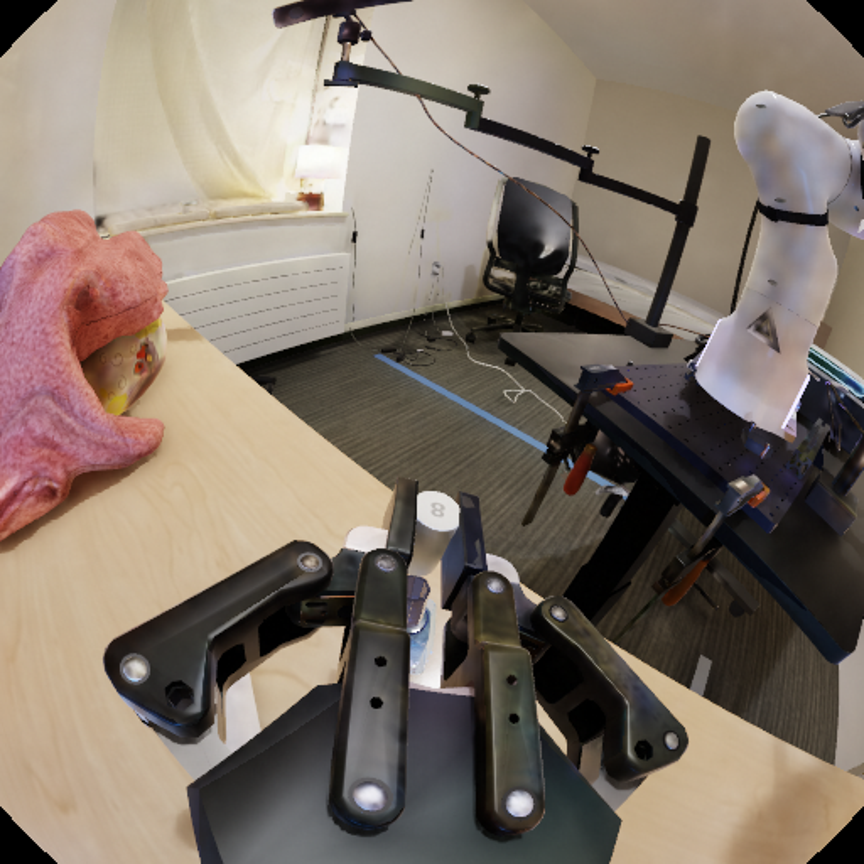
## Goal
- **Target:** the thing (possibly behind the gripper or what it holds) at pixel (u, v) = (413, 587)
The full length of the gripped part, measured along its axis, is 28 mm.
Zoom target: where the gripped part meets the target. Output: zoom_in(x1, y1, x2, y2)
zoom_in(350, 490, 520, 660)
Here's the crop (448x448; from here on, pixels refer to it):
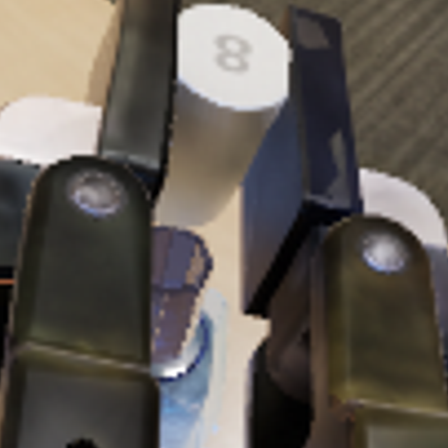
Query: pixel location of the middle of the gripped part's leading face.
(173, 175)
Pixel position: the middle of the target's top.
(169, 258)
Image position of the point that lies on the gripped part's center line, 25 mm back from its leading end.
(227, 66)
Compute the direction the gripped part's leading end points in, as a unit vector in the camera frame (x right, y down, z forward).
[-0.30, 0.76, 0.58]
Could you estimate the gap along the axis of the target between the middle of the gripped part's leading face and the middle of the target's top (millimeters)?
16.1 mm
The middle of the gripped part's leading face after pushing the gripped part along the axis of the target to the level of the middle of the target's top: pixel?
(159, 236)
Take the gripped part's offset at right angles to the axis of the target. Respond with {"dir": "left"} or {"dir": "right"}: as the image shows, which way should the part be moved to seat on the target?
{"dir": "right"}
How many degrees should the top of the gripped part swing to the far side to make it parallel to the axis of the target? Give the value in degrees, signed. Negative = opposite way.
0.8
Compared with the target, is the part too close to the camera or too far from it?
Too far
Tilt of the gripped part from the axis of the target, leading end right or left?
left
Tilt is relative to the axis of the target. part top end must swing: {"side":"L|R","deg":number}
{"side":"L","deg":8.5}
